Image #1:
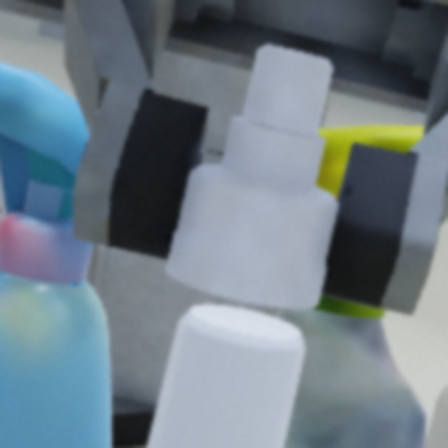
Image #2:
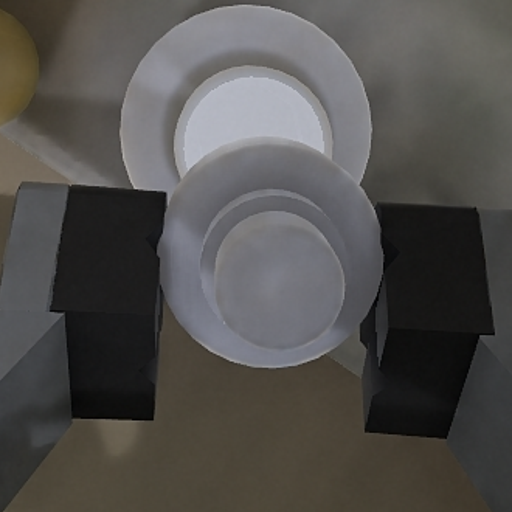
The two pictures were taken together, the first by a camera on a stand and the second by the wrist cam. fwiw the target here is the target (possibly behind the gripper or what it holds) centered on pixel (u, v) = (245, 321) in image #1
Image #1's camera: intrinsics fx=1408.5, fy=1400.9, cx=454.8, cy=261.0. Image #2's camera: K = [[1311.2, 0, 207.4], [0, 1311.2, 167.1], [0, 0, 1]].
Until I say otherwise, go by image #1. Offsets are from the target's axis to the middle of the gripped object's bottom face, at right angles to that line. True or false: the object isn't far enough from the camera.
False

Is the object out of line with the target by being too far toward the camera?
No

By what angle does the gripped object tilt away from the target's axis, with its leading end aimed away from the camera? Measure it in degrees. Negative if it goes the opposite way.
0
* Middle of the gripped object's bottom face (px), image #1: (243, 286)
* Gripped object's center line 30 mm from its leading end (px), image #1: (290, 79)
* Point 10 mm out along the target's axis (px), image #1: (262, 250)
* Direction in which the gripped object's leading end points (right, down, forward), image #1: [-0.24, 0.96, 0.14]
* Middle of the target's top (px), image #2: (254, 147)
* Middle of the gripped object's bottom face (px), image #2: (265, 238)
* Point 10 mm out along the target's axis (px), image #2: (256, 151)
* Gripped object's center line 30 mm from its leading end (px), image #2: (278, 281)
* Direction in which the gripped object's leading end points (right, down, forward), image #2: [0.01, -0.07, 1.00]
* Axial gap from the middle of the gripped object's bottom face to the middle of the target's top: 2.7 mm
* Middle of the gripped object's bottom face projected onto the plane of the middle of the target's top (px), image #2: (264, 235)
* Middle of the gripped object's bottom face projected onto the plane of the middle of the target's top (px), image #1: (238, 304)

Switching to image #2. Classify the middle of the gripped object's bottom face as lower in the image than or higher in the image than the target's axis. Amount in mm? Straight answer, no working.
Lower, 9.6 mm

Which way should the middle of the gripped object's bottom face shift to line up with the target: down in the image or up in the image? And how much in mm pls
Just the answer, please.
Up, 9.6 mm
